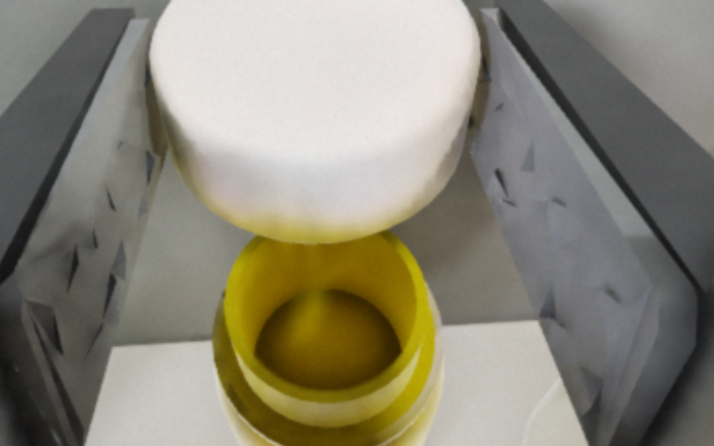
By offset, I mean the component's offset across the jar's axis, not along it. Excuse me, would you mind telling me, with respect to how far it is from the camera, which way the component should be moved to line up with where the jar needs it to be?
Nearer the camera
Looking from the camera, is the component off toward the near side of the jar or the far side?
Far side
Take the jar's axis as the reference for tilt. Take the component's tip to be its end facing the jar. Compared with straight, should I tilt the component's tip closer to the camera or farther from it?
Farther from the camera.
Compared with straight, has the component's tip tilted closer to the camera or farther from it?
Closer to the camera.
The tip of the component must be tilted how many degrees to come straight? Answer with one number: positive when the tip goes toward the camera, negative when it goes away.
-2°
